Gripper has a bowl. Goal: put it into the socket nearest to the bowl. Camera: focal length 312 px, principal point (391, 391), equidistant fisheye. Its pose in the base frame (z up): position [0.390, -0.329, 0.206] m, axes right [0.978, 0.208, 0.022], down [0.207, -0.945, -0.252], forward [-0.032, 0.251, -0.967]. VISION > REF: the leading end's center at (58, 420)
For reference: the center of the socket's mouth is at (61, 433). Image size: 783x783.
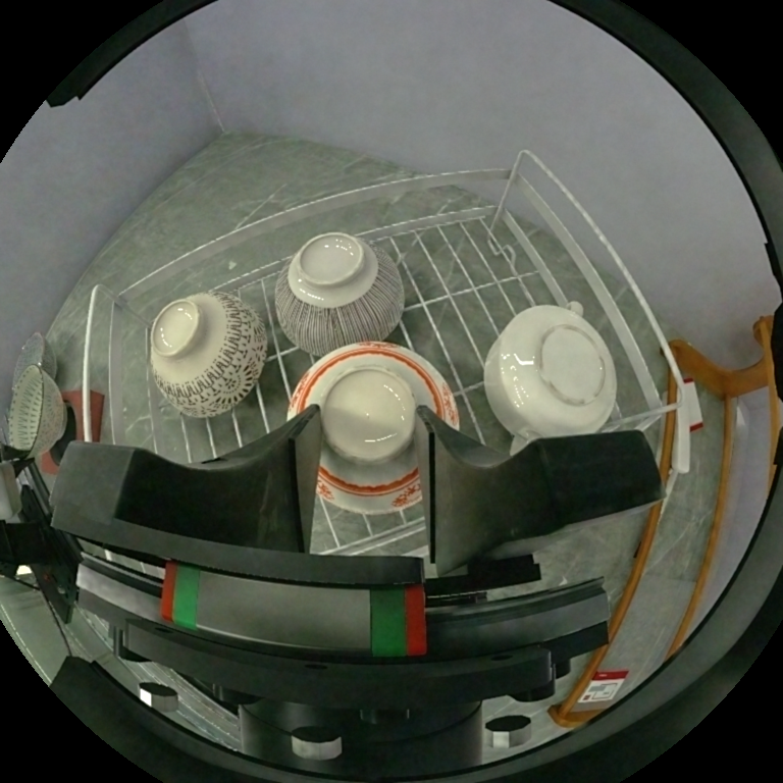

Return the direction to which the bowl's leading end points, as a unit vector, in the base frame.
[0.00, 0.01, -1.00]

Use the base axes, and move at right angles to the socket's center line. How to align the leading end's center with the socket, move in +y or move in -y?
-y

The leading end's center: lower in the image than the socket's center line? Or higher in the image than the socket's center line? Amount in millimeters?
Higher, 15 mm

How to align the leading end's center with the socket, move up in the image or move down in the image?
Down

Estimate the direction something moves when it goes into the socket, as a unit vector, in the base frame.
[0.00, 0.00, -1.00]

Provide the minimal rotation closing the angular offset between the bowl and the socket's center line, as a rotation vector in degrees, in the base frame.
[0, 0, 0]

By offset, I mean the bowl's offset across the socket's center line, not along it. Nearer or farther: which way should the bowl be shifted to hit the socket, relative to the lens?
Nearer

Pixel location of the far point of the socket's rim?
(49, 429)

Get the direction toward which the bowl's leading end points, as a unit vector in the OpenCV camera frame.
[-0.02, 0.24, 0.97]

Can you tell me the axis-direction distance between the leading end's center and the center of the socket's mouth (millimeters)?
1 mm

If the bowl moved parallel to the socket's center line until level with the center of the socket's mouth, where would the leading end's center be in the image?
(58, 420)
